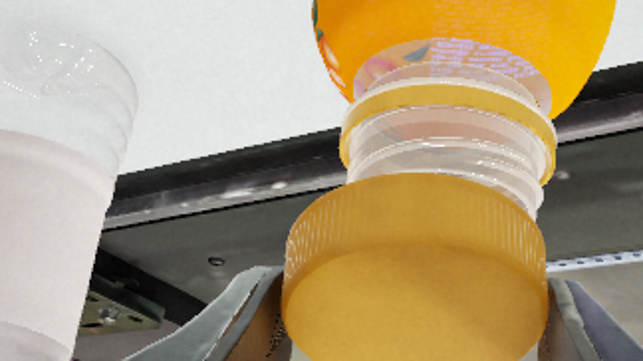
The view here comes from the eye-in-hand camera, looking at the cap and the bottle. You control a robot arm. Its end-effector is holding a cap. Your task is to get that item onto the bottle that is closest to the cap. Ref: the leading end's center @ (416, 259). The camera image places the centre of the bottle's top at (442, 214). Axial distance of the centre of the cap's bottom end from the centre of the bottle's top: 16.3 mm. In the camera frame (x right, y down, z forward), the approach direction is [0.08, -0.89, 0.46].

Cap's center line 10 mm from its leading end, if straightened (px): (410, 321)
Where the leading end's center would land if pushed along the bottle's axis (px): (425, 167)

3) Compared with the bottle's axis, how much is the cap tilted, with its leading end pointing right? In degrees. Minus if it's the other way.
-4
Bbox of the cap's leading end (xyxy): [286, 172, 545, 331]
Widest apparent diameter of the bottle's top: 187 px
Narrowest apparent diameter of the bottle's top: 80 px
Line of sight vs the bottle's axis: 65 degrees
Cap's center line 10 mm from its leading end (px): (415, 313)
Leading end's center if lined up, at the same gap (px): (435, 300)

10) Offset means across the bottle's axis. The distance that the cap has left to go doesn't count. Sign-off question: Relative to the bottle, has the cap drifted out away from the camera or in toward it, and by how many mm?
In toward the camera, 17 mm

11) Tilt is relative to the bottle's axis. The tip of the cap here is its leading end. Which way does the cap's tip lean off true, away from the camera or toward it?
Away
